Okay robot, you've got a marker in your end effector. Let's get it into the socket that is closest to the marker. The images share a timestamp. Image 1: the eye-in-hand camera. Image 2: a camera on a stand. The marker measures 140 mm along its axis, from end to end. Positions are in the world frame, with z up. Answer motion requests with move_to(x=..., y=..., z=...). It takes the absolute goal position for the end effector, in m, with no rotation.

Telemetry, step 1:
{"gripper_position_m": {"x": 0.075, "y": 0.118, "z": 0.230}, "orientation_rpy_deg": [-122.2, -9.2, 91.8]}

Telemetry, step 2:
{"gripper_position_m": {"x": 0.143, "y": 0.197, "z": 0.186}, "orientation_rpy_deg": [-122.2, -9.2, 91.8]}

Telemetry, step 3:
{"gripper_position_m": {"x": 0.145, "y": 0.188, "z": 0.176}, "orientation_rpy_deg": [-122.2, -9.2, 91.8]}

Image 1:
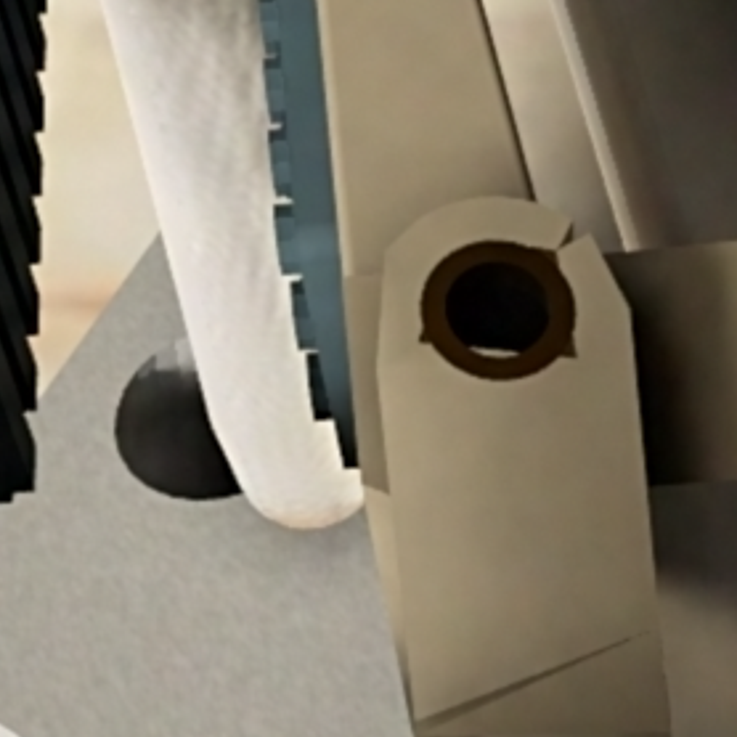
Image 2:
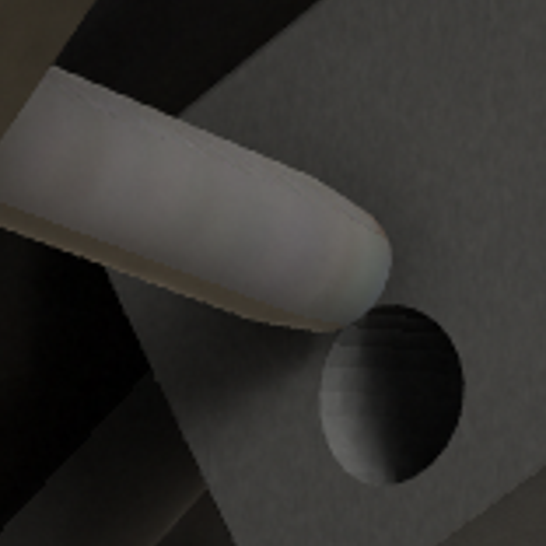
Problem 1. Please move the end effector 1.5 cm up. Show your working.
Now at {"x": 0.145, "y": 0.188, "z": 0.176}
Move by {"x": 0.000, "y": 0.000, "z": 0.015}
x: 0.145 + 0.000 = 0.145
y: 0.188 + 0.000 = 0.188
z: 0.176 + 0.015 = 0.191
Answer: move_to(x=0.145, y=0.188, z=0.191)
